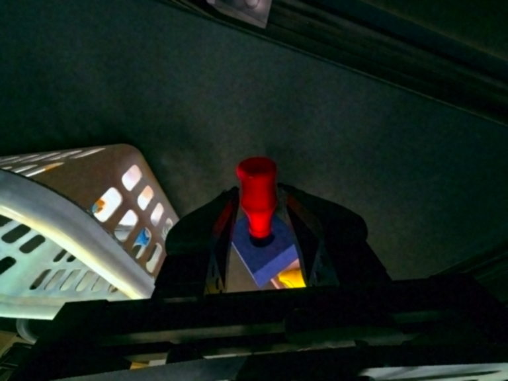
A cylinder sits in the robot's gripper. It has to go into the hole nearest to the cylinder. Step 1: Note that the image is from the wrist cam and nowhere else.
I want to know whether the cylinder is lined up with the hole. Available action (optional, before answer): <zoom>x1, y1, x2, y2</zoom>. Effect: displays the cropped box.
<zoom>200, 150, 330, 280</zoom>
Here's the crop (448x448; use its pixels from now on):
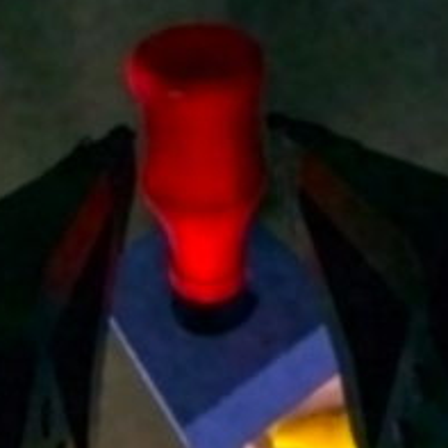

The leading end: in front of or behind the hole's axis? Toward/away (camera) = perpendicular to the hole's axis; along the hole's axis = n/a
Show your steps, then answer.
Leading end at (208, 273), hole at (214, 296)
Gap along the axis ≈ 8.9 mm
Pushed straight in, it lands at (215, 291)
Its miss has a component of 3.6 px away from the viewer
Scale that way ≈ 2.58 px/mm
Offset = 3.6 / 2.58 = 1.4 mm
=> behind

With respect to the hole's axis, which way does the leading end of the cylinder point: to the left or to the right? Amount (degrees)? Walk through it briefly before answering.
Leading end at (208, 273)
50 mm back along its center line: (200, 140)
If it were straight, that would be at (161, 146)
The difference has a component of 38.7 px to the right
At about 3.96 px/mm, that's 38.7 / 3.96 = 9.8 mm
Its tail end leans asin(9.8 / 50) = 11° that way, so its leading end points to the left
=> left, 11°

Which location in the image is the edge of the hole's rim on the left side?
(171, 312)

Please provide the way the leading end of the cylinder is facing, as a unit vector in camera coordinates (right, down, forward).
[0.06, 0.80, 0.60]

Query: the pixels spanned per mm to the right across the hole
3.2

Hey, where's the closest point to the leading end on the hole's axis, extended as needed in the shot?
(207, 277)
